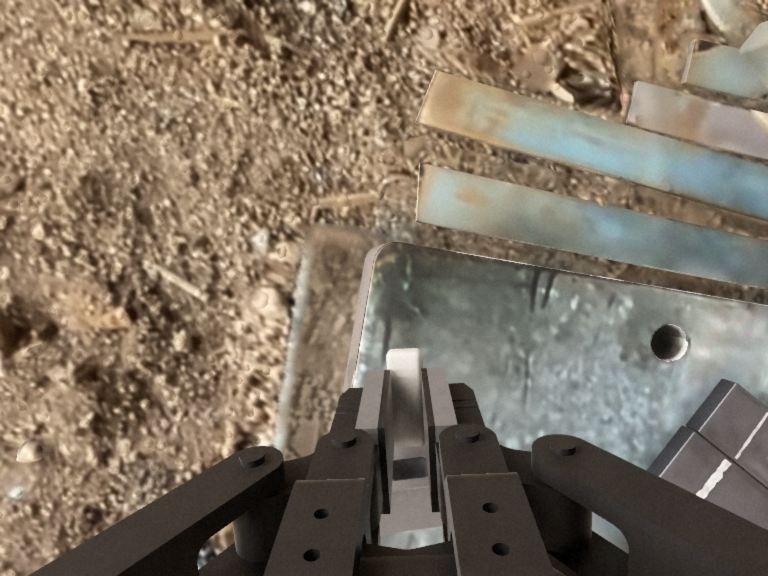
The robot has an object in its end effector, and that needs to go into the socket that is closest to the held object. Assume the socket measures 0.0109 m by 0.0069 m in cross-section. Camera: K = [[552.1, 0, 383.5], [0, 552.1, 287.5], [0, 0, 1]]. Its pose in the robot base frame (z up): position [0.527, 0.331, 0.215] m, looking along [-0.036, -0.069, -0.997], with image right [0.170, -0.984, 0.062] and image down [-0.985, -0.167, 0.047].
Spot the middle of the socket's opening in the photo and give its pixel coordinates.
x=408, y=468

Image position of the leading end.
x=409, y=444

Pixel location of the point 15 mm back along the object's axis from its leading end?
x=406, y=394

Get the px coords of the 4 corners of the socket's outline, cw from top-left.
x=388, y=461, x=424, y=457, x=428, y=476, x=391, y=480

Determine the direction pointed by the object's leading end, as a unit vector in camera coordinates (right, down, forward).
[0.06, 0.99, 0.10]

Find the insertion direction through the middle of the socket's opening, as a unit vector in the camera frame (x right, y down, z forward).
[0.06, 0.84, 0.54]

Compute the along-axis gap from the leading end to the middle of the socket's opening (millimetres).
7.6

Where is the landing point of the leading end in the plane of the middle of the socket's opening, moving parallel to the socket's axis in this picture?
x=410, y=461

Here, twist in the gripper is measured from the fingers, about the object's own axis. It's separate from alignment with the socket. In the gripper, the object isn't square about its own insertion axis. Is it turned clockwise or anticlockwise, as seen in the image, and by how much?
clockwise, 6°

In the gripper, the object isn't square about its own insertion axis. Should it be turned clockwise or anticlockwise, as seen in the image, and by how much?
anticlockwise, 6°

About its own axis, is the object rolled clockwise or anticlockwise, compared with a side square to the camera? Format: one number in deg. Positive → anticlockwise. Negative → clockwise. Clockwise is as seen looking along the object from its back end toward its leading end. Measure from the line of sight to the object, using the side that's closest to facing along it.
-7

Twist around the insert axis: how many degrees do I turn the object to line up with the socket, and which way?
12°, counterclockwise

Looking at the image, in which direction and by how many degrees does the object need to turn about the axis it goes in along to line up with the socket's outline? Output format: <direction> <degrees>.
counterclockwise 12

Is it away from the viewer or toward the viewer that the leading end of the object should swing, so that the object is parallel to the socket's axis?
Away

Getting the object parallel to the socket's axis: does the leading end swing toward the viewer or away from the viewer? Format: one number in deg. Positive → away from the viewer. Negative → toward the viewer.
+27

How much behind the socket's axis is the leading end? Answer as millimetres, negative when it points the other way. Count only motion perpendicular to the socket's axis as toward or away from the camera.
+2.4

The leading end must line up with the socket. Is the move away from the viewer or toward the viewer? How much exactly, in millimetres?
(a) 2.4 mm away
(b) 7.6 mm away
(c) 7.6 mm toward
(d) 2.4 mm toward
d

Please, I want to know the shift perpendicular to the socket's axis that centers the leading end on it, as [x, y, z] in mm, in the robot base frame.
[-1.4, 0.5, 2.1]

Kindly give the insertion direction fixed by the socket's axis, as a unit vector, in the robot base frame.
[-0.84, -0.24, -0.49]

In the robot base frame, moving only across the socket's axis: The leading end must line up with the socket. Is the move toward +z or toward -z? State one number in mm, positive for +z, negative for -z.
+2.1

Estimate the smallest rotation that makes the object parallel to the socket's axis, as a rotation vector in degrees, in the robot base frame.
[6, -26, 2]
